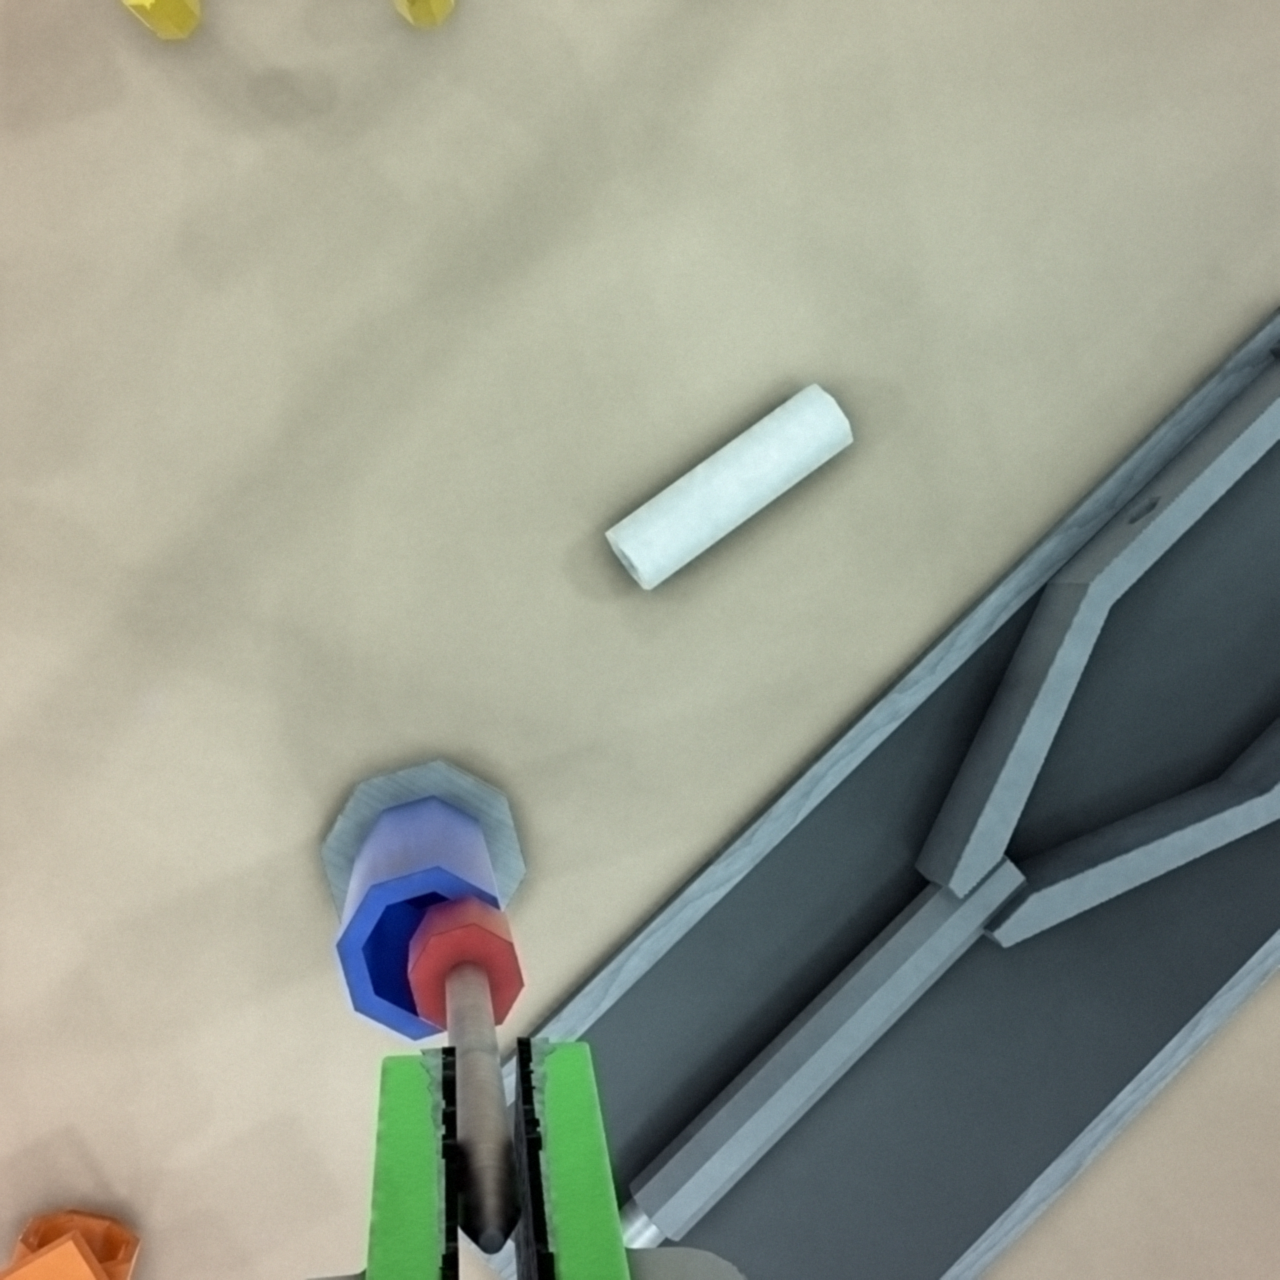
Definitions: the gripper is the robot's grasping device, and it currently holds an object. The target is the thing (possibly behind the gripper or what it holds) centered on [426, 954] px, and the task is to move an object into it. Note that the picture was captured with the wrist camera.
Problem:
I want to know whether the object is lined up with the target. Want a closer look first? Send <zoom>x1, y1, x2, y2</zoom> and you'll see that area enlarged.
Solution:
<zoom>310, 760, 680, 1130</zoom>
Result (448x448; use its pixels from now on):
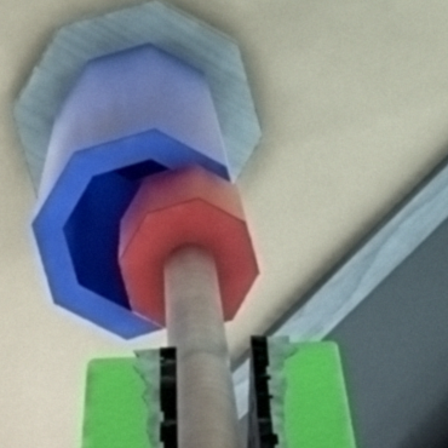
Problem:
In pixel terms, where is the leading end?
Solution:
(185, 226)
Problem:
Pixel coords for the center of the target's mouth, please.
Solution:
(140, 235)
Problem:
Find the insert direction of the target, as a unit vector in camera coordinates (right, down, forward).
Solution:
[-0.17, -0.05, 0.98]
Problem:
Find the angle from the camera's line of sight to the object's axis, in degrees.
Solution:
15°
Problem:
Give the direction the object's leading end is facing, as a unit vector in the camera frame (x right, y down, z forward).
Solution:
[-0.16, -0.04, 0.99]
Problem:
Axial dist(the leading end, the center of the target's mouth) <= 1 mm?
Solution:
yes
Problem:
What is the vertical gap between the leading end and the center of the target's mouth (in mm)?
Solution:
0 mm
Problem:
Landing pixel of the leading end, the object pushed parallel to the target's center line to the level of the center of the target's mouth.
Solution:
(185, 226)
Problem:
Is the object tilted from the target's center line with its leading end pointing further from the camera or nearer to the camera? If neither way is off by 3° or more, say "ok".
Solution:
ok
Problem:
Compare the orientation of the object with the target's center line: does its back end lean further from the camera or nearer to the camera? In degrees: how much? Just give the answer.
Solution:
nearer, 1°
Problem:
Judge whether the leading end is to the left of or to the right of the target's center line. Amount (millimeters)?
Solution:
right, 7 mm
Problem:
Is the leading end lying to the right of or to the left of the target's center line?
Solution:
right
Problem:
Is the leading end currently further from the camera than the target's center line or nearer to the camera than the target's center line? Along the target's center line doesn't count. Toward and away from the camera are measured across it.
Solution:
nearer
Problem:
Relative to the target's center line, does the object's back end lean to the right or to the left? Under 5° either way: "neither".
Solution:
neither
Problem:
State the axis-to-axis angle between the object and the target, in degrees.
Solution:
1°
